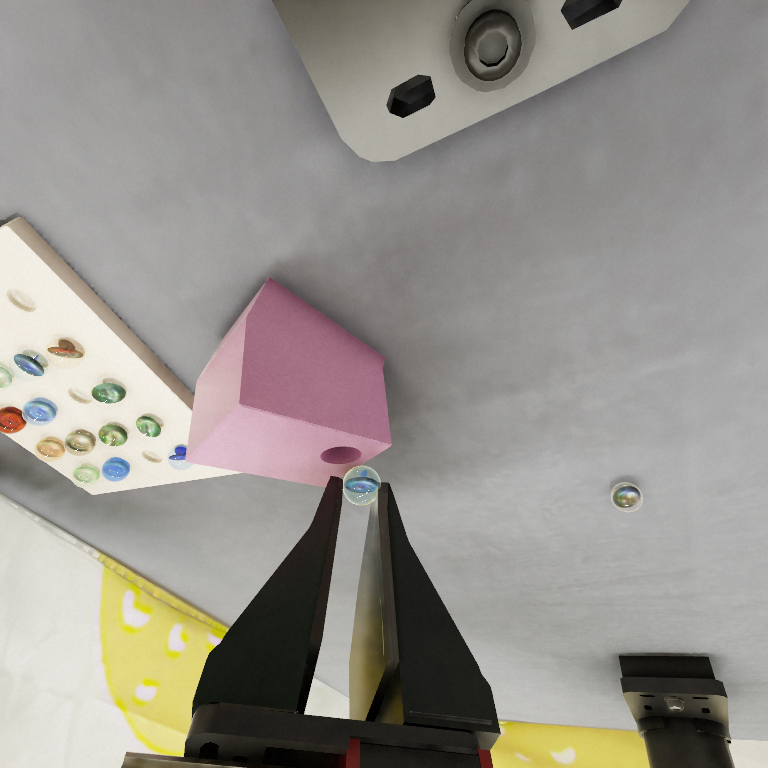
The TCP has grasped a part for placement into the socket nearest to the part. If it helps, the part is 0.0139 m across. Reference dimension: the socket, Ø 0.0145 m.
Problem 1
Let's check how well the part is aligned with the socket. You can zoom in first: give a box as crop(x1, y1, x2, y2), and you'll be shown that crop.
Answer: crop(310, 420, 430, 540)
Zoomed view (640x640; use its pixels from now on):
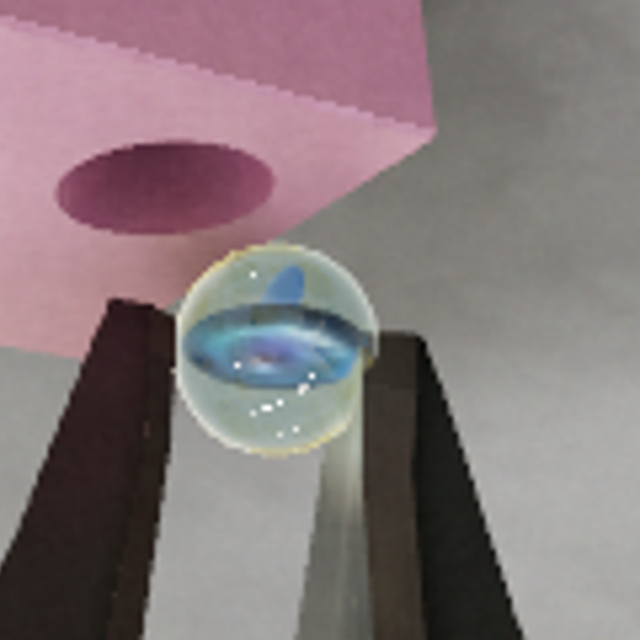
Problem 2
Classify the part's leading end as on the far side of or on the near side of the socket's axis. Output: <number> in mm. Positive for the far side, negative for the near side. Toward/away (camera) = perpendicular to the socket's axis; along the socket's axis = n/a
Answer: 9.0
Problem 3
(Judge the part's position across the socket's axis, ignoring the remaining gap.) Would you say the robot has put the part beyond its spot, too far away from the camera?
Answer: Yes
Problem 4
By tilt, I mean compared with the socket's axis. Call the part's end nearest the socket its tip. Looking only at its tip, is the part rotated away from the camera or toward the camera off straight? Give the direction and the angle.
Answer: Away from the camera, 6°
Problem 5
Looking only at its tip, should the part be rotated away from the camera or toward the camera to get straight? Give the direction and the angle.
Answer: Toward the camera, 6°
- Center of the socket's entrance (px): (165, 189)
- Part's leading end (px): (278, 257)
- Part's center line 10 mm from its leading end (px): (275, 390)
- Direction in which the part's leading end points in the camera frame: [-0.01, -0.77, 0.63]
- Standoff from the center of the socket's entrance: 1.5 mm
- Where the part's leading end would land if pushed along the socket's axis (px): (276, 236)
